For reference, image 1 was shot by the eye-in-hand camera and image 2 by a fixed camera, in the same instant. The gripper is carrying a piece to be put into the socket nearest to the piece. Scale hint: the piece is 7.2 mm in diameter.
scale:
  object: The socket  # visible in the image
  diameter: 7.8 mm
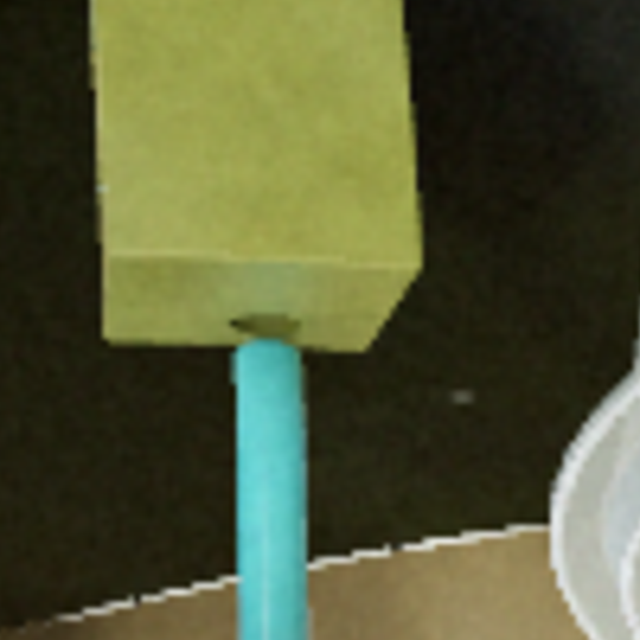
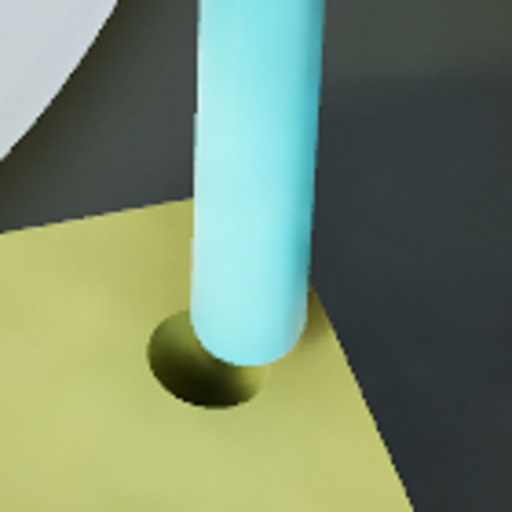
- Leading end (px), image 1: (267, 349)
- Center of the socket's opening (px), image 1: (265, 324)
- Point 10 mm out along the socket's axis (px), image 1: (268, 408)
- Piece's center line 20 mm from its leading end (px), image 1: (272, 510)
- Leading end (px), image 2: (248, 324)
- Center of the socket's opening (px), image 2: (209, 358)
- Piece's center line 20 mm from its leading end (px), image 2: (256, 140)
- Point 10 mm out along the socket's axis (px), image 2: (234, 261)
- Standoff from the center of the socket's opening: 2.2 mm
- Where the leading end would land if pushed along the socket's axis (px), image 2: (242, 346)
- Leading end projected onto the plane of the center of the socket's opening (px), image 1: (267, 330)

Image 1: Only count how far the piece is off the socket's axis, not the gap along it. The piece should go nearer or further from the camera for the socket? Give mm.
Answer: Nearer, 2.4 mm.

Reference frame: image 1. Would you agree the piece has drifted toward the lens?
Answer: No

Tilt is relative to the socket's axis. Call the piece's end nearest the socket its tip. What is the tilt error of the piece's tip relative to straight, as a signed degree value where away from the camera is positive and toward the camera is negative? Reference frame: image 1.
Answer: +9°

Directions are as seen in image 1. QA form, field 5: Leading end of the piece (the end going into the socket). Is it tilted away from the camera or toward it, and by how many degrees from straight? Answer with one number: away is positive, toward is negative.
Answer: 9°
